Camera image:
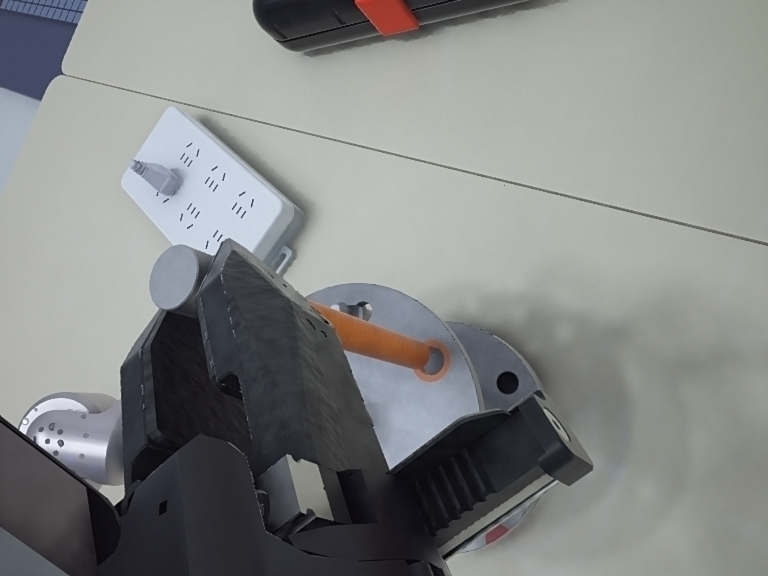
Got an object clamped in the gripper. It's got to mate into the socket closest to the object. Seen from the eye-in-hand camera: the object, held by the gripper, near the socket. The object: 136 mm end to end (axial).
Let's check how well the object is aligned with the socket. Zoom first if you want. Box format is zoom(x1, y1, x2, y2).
zoom(370, 330, 470, 430)
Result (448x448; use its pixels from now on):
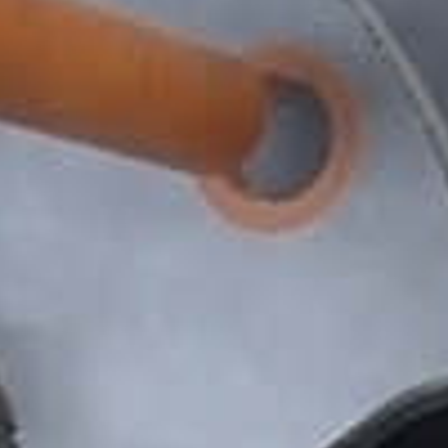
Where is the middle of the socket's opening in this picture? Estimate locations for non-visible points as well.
(272,137)
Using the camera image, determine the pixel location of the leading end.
(227,118)
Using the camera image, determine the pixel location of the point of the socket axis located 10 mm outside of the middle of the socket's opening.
(226,124)
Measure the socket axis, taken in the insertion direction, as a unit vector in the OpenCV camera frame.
[0.48, 0.22, 0.85]
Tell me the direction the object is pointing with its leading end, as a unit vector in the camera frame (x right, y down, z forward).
[0.48, 0.23, 0.85]
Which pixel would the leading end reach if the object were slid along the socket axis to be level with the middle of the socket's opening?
(248,124)
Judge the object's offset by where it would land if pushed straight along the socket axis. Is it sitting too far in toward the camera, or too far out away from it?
Too far out away from it
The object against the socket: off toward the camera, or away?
away
